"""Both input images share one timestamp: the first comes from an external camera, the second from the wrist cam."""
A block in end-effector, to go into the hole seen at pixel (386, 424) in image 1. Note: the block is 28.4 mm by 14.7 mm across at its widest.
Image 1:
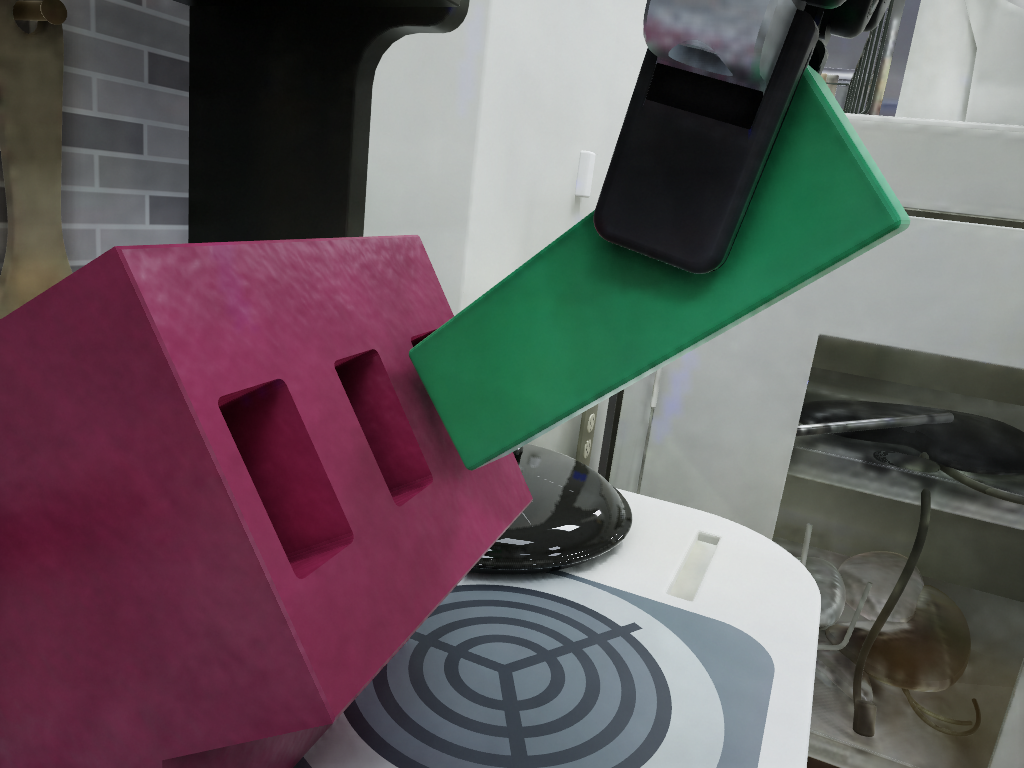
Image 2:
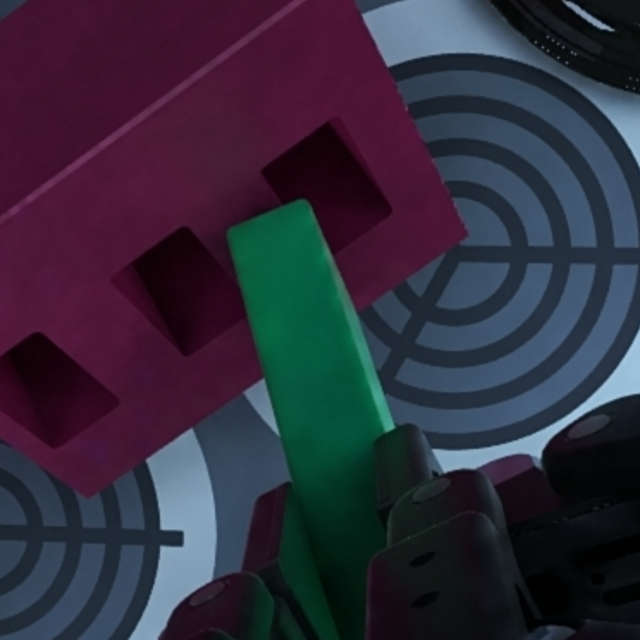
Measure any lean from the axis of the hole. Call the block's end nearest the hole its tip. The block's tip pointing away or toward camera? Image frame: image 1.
away
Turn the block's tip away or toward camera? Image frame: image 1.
toward
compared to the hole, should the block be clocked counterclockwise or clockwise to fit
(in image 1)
counterclockwise
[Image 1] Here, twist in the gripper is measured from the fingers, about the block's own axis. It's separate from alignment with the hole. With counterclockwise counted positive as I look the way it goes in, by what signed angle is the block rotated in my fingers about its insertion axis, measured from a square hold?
-6°
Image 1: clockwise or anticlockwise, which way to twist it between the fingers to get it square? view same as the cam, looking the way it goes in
anticlockwise
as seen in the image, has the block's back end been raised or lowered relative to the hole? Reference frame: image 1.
it's been raised.
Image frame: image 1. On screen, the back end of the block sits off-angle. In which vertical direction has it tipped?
Up
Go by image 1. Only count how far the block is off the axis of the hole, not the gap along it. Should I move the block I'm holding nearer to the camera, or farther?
I should move it nearer.
